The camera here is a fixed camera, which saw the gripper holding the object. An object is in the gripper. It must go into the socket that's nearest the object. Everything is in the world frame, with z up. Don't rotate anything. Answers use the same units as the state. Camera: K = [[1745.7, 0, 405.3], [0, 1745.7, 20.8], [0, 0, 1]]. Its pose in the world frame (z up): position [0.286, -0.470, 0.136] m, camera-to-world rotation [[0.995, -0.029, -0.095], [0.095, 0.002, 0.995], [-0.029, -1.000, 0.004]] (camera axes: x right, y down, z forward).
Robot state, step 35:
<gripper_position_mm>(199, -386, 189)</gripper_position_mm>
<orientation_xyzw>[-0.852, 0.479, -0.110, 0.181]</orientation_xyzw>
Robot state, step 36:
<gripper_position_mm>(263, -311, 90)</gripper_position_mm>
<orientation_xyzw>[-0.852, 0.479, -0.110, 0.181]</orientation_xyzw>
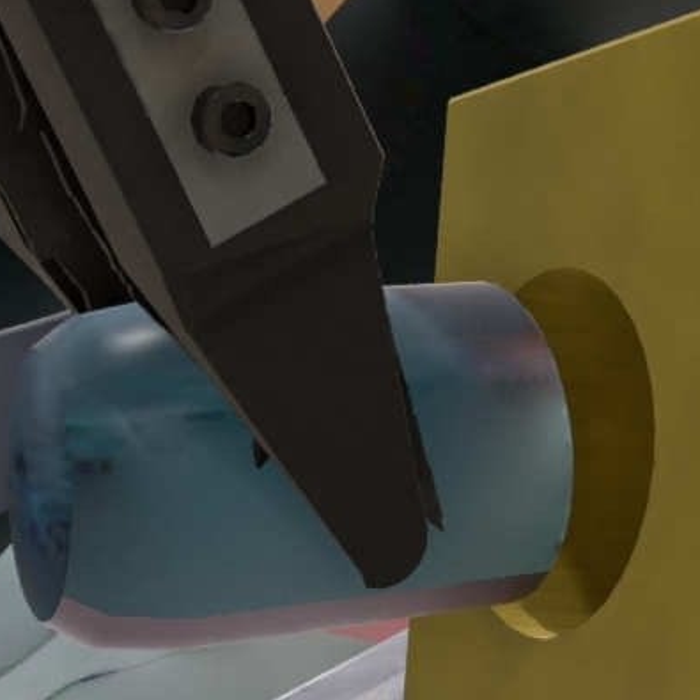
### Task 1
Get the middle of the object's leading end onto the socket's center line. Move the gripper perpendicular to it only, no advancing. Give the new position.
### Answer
(263, -311, 90)
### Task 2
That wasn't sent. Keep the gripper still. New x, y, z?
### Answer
(263, -311, 90)
